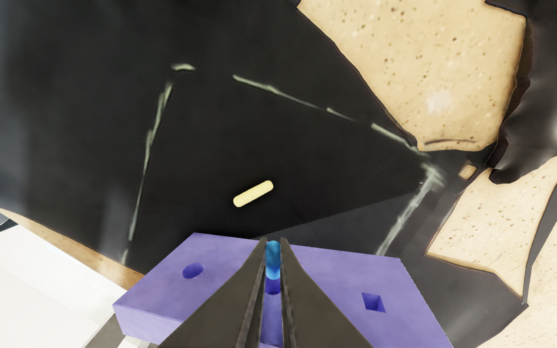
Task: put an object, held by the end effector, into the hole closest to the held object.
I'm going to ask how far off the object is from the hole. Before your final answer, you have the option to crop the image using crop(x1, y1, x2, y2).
crop(210, 220, 320, 330)
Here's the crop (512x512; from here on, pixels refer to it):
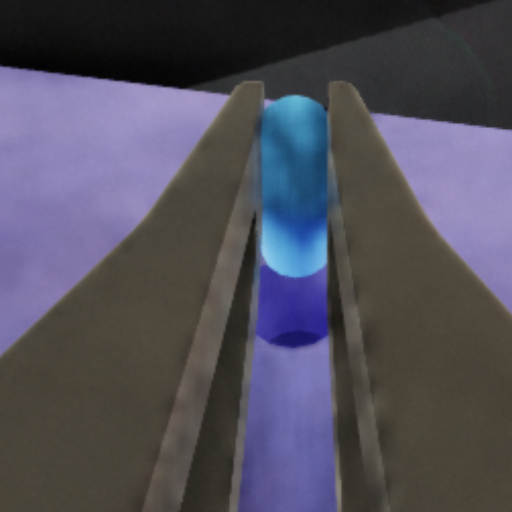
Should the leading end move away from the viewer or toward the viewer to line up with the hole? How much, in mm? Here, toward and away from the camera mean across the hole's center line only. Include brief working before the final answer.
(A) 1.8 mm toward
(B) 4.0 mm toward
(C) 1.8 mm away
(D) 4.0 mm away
Leading end at x=297, y=250, hole at x=294, y=298
Gap along the axis ≈ 12.7 mm
Pushed straight in, it lands at x=300, y=322
Its miss has a component of 24.9 px toward the viewer
Scale that way ≈ 6.28 px/mm
Offset = 24.9 / 6.28 = 4.0 mm
Answer: D
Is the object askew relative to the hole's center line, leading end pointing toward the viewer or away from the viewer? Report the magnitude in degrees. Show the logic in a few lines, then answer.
If it were straight, the object would be seen about 44° from end-on
It's seen about 35° from end-on
Its rear end leans 44 - 35 = 9° toward the viewer, so its leading end points away from the viewer
Answer: away, 9 degrees
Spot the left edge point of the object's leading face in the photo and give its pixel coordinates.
x=262, y=252
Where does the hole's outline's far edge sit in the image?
x=293, y=254
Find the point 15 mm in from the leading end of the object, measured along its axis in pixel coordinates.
x=295, y=173
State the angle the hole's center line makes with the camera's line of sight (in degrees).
42 degrees
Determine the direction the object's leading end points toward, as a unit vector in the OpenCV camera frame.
[0.01, 0.91, 0.42]
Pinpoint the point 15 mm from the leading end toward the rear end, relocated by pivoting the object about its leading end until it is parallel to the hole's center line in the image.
x=294, y=159
